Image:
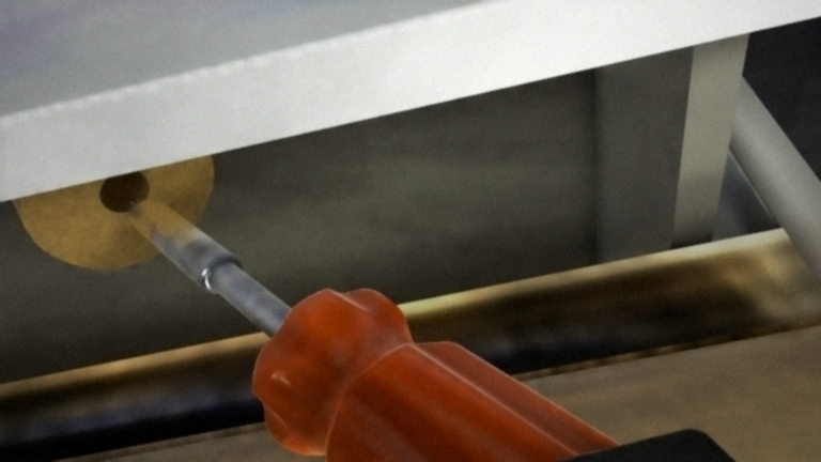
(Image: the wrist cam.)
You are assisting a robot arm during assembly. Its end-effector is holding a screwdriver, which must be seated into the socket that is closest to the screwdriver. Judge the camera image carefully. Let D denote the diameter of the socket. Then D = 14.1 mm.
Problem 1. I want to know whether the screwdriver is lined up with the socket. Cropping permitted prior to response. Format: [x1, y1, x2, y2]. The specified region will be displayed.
[50, 170, 210, 330]
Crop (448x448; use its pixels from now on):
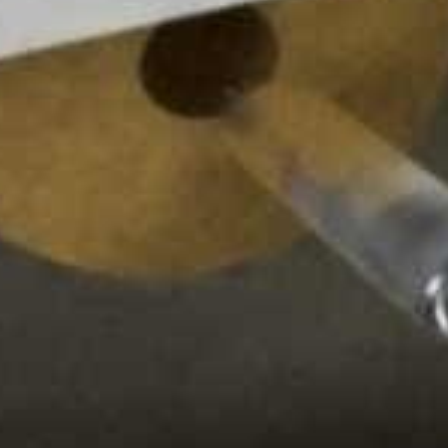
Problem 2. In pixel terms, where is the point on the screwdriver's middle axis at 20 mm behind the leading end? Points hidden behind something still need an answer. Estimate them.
(304, 147)
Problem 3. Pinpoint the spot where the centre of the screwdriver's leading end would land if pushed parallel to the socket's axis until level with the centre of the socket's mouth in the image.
(214, 62)
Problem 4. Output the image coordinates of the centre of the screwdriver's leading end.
(234, 91)
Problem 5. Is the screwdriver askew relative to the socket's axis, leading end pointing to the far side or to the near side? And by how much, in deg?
Far side, 13°
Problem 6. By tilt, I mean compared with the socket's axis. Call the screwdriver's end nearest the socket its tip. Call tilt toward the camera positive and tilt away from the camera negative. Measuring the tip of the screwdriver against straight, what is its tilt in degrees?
-13°
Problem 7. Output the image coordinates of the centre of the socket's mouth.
(210, 60)
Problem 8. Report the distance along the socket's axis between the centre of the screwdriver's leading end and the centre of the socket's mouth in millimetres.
6.1 mm
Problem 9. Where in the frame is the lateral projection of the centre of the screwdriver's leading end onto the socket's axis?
(231, 89)
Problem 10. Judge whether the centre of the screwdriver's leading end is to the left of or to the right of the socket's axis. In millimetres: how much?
Right, 0.2 mm
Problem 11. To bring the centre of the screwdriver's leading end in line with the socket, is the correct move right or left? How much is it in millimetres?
Left, 0.2 mm
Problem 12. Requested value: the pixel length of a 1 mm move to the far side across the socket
8.2
